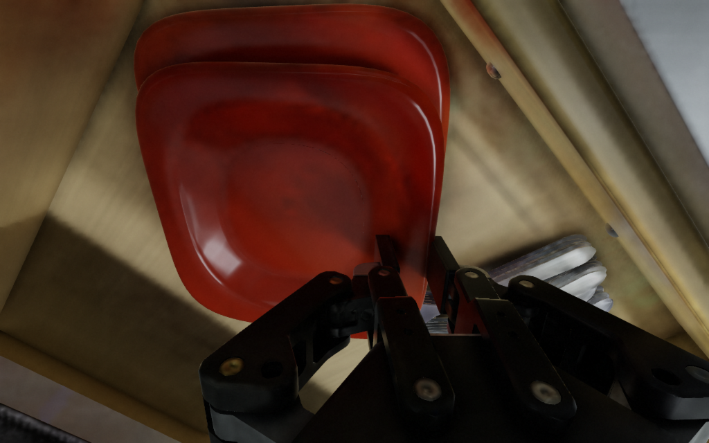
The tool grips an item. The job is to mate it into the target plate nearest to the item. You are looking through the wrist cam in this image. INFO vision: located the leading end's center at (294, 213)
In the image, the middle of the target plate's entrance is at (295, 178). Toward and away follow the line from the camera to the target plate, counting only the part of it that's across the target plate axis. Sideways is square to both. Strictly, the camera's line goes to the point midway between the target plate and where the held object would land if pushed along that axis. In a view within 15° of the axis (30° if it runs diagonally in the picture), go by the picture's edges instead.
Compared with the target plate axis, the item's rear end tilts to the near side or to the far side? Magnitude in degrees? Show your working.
If it were straight, the item would be seen about 37° from end-on
It's seen about 34° from end-on
Its rear end leans 37 - 34 = 3° to the near side, so its leading end points to the far side
Answer: Near side, 3°
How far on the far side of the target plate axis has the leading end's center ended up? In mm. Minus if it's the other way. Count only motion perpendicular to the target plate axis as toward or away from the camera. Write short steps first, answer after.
Leading end at (294, 213), target plate at (295, 178)
Gap along the axis ≈ 10.0 mm
Pushed straight in, it lands at (299, 204)
Its miss has a component of 20.4 px to the far side
Scale that way ≈ 1.48 px/mm
Offset = 20.4 / 1.48 = 13.8 mm
Answer: 13.8
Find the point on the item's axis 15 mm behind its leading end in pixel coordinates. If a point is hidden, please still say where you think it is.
(284, 226)
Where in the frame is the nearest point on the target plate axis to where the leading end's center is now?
(290, 187)
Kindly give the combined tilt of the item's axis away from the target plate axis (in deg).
7°
